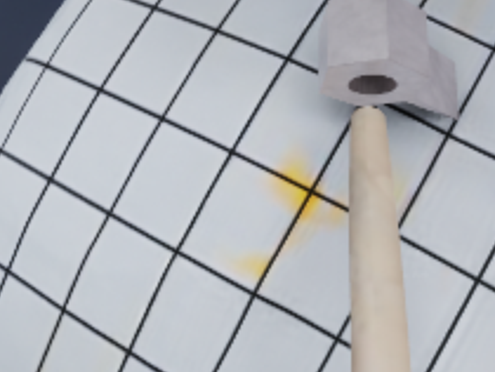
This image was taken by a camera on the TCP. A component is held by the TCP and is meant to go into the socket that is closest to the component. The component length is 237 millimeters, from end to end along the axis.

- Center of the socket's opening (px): (372, 85)
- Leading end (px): (367, 118)
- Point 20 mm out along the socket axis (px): (373, 137)
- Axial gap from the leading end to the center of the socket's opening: 14.5 mm
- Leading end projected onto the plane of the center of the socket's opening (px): (367, 80)
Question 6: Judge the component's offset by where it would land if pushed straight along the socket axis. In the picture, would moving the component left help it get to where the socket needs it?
No
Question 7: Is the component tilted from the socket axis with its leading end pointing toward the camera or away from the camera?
Away
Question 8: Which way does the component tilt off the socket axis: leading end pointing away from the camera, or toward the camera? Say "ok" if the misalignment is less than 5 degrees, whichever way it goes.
Away
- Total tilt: 28 degrees
